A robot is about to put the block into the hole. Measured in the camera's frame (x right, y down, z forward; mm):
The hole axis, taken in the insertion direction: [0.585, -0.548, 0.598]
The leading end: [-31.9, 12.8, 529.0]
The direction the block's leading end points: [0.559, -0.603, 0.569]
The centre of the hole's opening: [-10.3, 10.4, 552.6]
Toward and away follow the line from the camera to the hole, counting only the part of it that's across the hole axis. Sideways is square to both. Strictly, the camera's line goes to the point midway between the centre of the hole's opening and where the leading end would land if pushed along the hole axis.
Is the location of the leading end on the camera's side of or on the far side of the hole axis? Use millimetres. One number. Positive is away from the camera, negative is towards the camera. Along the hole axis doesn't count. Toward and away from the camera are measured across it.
-8.3

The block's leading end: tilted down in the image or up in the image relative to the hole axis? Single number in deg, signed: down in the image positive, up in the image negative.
-3

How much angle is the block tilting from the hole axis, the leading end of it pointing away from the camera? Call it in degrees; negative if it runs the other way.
-2

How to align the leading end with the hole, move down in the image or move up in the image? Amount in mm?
13.1 mm down
